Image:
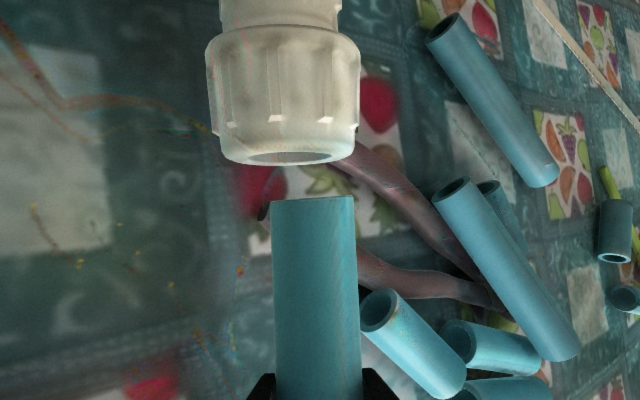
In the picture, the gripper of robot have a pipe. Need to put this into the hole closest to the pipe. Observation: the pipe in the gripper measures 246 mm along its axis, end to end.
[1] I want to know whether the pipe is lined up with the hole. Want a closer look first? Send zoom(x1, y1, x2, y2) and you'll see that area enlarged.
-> zoom(150, 100, 450, 400)
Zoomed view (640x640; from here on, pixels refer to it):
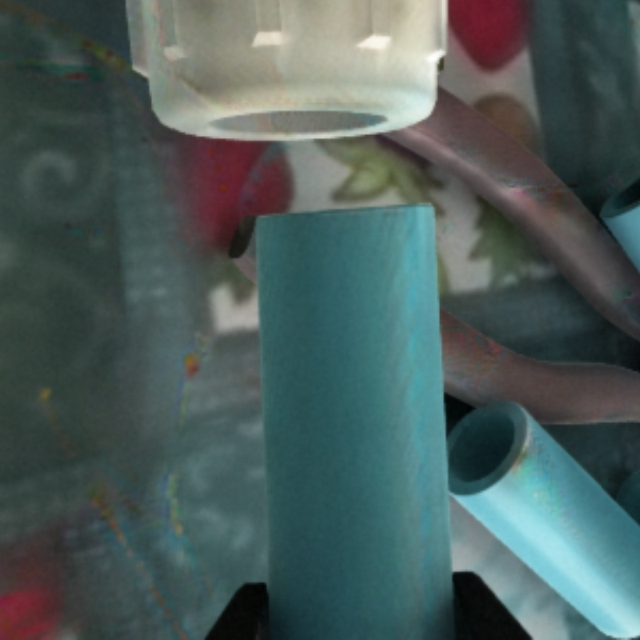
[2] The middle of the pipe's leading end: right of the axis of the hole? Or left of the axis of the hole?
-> Right
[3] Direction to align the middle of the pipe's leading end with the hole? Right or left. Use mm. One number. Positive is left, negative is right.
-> 5.3
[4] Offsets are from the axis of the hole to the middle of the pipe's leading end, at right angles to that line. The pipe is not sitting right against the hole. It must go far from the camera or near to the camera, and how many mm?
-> Far from the camera, by 7.3 mm.
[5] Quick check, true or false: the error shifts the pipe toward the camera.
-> True
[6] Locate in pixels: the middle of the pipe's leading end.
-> (344, 206)
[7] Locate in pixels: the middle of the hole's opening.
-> (297, 124)
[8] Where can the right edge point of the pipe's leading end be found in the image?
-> (433, 202)
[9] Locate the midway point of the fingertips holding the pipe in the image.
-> (360, 618)
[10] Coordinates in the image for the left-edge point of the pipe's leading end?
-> (254, 209)
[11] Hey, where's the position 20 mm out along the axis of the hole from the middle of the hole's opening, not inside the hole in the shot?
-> (304, 282)
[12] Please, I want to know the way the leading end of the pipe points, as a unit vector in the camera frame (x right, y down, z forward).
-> [-0.04, -1.00, 0.05]
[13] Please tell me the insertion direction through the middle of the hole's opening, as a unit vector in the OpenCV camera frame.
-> [-0.04, -1.00, 0.04]
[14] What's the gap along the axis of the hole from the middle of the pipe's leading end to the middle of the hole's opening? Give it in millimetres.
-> 10.9 mm
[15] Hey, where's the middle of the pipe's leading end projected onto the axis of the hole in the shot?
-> (301, 210)
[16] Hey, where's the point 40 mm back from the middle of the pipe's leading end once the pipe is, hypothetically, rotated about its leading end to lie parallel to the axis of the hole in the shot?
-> (358, 550)
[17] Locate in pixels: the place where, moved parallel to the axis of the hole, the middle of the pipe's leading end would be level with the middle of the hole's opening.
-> (340, 113)
